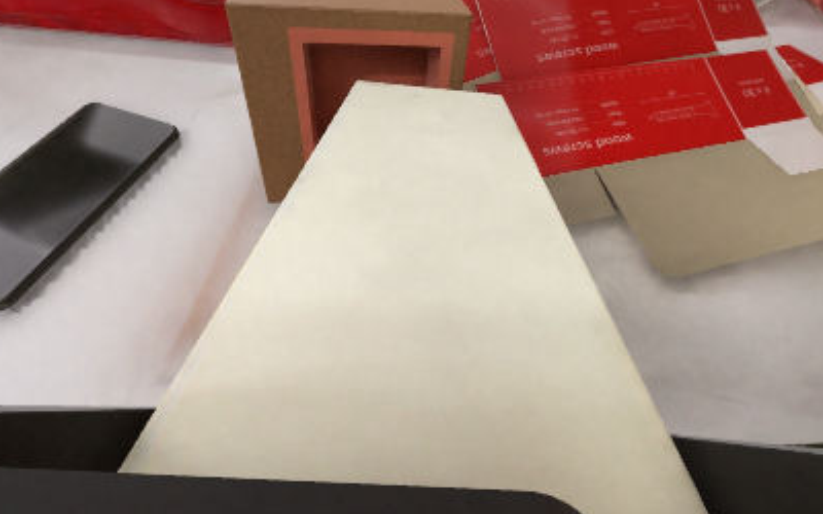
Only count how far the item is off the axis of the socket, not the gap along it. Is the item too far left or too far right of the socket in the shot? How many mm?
Right, 23 mm

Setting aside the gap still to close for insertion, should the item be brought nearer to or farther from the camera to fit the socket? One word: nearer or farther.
nearer

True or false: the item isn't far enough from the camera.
False

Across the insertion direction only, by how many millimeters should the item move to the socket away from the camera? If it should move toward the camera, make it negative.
-11 mm

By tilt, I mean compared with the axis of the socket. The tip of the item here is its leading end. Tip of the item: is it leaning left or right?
Right.

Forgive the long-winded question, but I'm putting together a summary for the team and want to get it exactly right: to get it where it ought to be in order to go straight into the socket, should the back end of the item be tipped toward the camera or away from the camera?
Away
